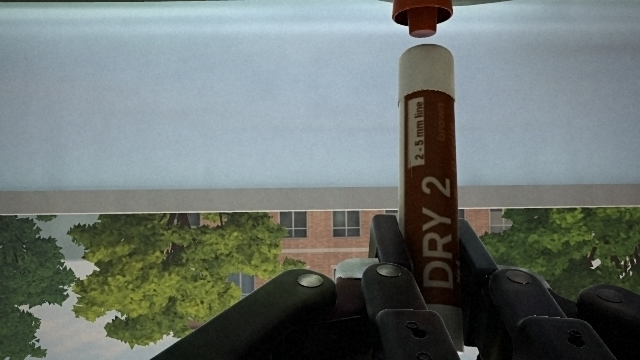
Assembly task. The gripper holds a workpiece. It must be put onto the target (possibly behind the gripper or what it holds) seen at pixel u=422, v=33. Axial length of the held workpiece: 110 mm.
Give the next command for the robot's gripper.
Swing the workpiece's rear end 19° away from the camera, pivoting on its leading end. Move the workpiece 0.0068 m toward the camera. Then push it straight on.
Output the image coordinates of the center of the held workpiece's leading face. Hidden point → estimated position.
[425, 59]
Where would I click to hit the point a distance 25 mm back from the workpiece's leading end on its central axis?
[427, 127]
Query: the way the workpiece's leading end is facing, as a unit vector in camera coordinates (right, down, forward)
[0.05, -0.92, 0.38]
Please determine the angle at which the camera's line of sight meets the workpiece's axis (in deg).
55
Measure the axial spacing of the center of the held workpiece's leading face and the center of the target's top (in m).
0.0062
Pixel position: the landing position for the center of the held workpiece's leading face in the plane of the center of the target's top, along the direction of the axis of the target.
[425, 40]
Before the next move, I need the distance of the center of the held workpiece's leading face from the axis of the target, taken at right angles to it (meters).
0.0069
